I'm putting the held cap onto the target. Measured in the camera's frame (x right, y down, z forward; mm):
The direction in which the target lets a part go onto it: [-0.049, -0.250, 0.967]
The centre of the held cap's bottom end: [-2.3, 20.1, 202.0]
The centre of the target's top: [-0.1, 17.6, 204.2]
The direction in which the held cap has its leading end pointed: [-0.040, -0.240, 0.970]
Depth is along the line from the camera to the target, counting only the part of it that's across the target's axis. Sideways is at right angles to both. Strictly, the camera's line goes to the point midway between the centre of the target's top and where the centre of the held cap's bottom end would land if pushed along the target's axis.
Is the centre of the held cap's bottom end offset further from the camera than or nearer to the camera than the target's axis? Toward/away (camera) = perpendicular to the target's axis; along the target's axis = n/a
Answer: Further

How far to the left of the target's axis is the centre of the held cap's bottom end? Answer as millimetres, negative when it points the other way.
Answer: 3

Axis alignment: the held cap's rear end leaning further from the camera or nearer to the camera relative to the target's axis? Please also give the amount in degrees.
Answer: 1° nearer
